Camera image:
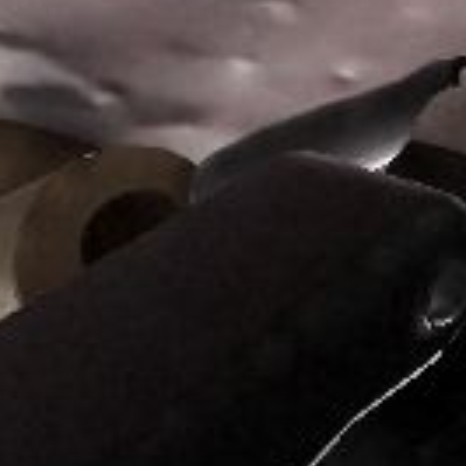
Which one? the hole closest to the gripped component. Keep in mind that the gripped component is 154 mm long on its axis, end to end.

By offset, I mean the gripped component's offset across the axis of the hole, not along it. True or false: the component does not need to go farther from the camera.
True

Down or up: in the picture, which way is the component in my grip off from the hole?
up

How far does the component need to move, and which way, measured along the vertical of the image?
3.6 mm toward the bottom
